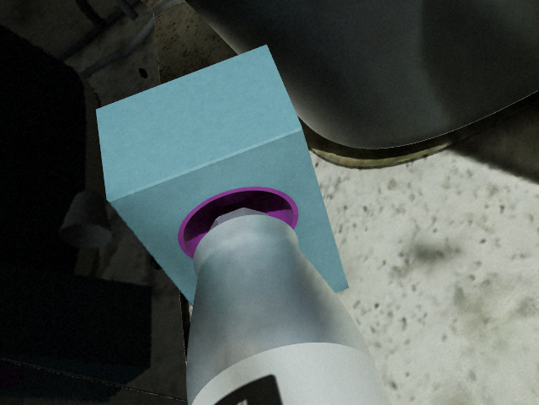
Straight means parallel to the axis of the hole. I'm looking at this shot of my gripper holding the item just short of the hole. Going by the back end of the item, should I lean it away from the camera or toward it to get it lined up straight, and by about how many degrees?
Away from the camera, 10°

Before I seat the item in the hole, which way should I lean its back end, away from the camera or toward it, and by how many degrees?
Away from the camera, by 10 degrees.

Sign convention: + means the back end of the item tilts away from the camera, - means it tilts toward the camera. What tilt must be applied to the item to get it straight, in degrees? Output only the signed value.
+10

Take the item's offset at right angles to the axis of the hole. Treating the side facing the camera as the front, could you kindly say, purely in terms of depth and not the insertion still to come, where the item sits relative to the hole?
In front of it
